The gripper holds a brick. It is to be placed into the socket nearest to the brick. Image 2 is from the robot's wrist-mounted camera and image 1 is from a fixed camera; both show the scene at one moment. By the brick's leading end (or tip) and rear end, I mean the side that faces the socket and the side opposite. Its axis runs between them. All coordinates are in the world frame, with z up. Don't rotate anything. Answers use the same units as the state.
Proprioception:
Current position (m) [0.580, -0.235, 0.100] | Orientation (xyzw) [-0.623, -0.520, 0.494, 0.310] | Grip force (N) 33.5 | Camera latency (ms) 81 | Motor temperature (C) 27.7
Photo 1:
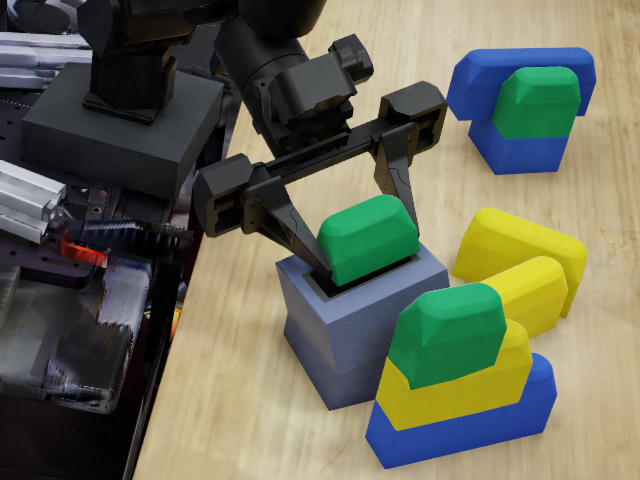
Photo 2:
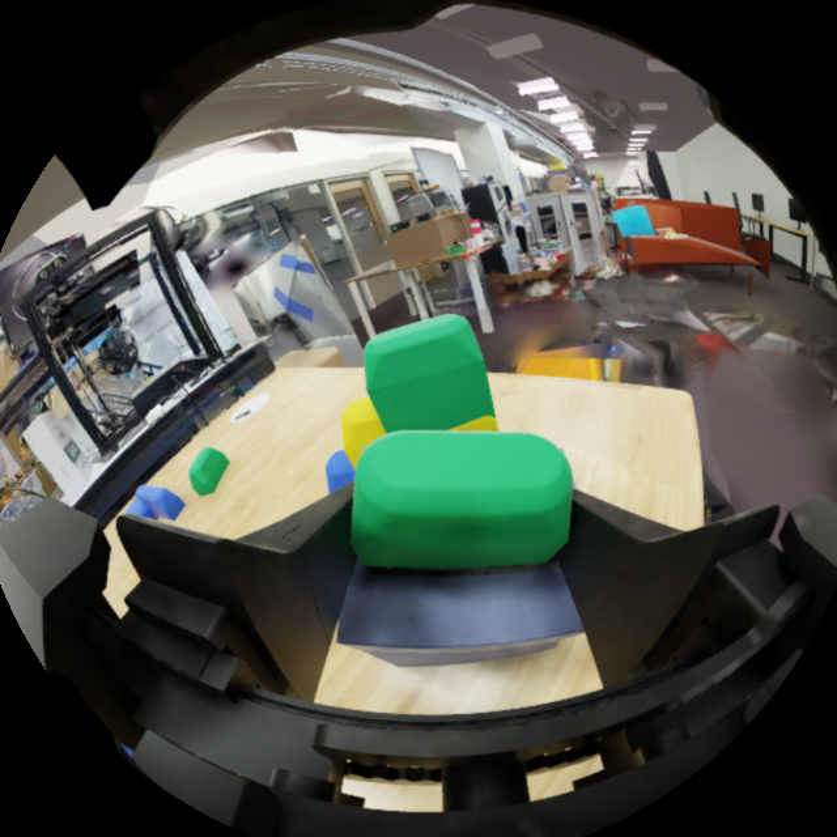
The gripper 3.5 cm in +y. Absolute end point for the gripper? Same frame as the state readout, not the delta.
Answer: [0.580, -0.200, 0.100]
